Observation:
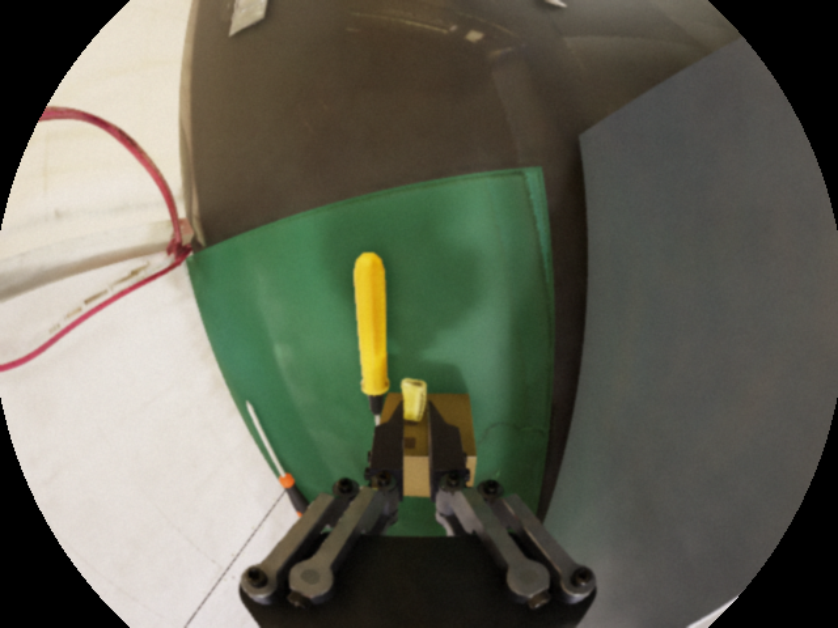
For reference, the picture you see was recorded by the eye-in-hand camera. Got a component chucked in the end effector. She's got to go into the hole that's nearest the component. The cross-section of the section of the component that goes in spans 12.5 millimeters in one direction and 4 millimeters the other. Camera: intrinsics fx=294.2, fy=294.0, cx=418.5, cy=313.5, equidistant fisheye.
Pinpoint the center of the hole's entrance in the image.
(403, 420)
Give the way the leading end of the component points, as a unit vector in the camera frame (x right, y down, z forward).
[-0.08, 0.77, 0.63]
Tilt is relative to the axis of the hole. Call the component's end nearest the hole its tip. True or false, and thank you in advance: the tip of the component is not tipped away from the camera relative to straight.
False
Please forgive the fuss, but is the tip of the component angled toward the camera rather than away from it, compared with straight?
No
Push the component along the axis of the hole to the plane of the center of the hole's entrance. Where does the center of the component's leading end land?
(411, 421)
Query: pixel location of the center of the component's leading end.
(411, 417)
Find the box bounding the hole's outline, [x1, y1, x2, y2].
[387, 415, 418, 426]
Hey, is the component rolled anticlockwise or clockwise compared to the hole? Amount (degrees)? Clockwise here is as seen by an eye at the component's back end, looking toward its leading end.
1.8° clockwise
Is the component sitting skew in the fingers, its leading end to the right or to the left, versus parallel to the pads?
left
